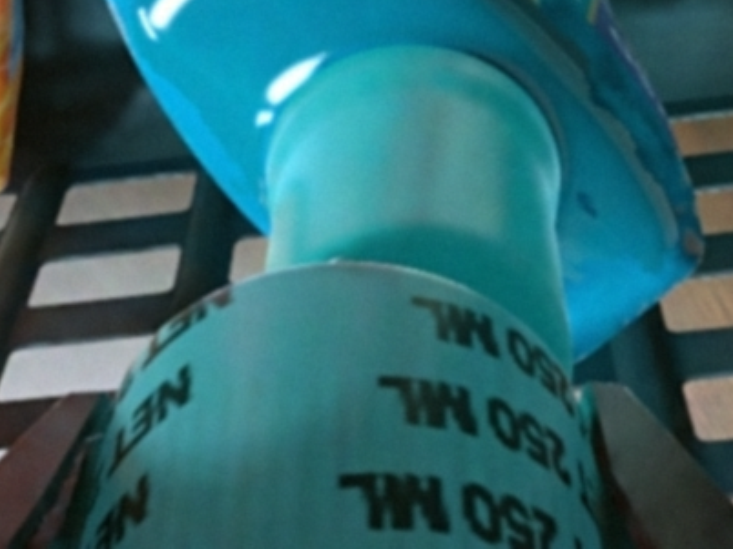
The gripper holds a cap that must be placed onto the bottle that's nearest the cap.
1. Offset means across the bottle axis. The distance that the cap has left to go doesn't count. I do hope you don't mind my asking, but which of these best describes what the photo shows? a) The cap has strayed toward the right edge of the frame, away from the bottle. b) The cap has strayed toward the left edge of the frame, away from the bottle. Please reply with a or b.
b
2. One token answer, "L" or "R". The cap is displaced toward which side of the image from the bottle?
L
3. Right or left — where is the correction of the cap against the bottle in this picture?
Right
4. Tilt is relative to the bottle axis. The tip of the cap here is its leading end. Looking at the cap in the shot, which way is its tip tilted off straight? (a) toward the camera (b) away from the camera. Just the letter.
a
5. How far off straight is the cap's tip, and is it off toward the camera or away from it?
4°, toward the camera
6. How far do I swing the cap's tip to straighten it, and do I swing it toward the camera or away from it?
4°, away from the camera
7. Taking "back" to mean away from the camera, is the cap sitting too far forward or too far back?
too far back
